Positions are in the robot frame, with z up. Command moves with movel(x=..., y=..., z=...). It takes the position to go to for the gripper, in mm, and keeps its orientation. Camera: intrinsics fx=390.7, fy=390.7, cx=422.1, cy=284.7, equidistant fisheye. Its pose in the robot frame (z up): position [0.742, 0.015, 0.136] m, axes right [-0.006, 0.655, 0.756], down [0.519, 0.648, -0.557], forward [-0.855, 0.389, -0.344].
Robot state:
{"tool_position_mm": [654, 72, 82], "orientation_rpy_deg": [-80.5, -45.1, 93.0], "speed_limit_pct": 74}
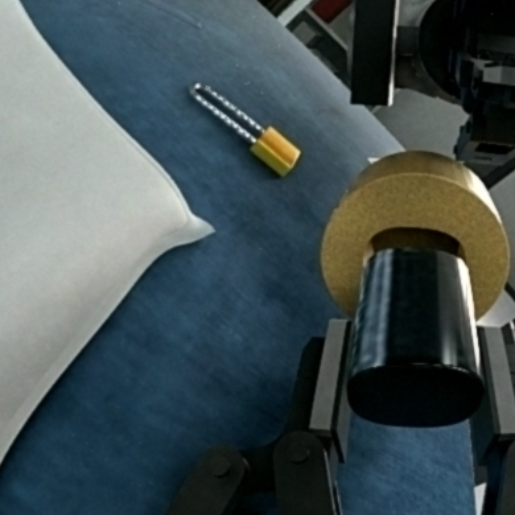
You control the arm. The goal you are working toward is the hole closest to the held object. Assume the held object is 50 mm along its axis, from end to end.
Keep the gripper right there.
movel(x=654, y=72, z=82)
